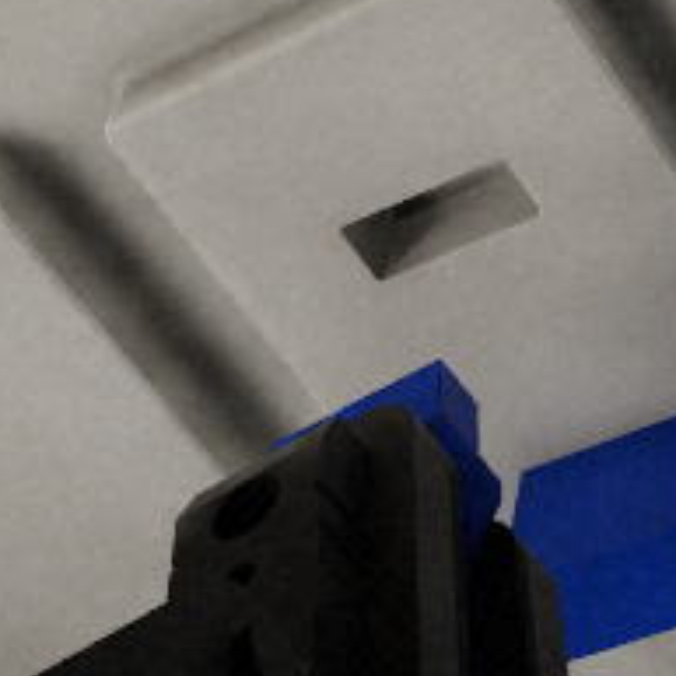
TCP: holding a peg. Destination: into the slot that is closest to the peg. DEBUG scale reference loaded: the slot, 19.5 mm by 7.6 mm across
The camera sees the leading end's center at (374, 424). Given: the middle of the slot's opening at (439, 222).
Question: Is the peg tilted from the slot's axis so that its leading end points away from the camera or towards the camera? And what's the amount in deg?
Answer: 5° away

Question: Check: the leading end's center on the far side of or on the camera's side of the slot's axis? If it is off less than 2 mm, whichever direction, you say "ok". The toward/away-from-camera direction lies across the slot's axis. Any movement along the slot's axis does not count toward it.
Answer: Far side

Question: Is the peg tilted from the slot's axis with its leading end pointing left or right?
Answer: Left

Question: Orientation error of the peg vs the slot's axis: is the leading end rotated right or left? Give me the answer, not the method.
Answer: Left

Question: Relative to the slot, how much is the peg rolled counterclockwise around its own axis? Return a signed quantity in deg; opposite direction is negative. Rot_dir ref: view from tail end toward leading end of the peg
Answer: 0
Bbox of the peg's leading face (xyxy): [272, 357, 478, 489]
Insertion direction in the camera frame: [0.18, -0.51, 0.84]
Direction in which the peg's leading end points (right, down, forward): [0.03, -0.46, 0.89]
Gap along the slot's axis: 24.5 mm
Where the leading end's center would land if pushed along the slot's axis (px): (419, 255)
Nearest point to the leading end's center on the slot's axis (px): (396, 390)
